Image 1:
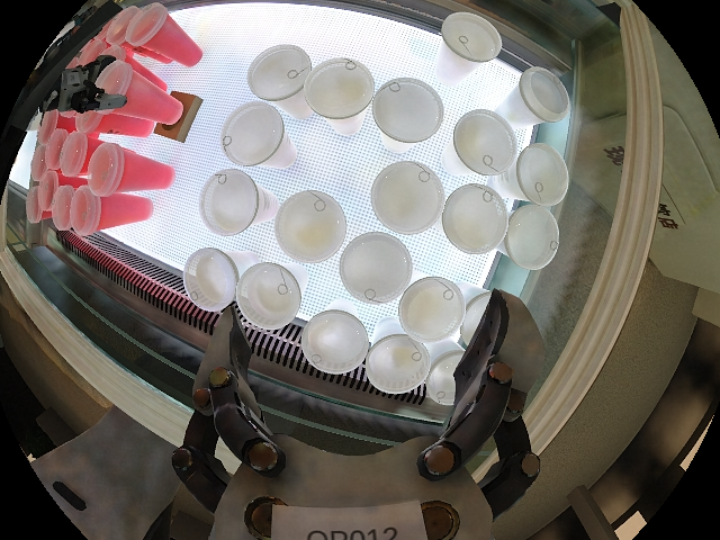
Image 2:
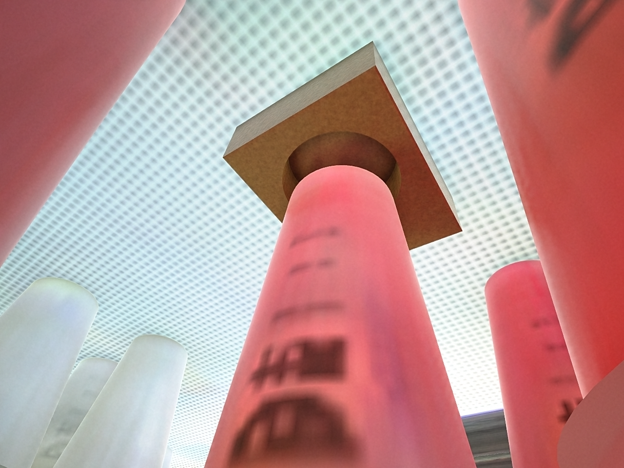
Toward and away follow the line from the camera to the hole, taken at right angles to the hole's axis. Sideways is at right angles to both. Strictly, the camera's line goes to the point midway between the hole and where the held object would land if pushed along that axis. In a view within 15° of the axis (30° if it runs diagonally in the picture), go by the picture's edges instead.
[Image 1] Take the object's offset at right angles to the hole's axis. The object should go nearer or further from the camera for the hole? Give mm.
Further, 4.8 mm.

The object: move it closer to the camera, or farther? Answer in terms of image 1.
Farther

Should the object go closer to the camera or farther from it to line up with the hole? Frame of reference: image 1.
Farther

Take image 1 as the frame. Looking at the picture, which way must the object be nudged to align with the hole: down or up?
Down

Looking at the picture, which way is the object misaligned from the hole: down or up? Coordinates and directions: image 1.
Up
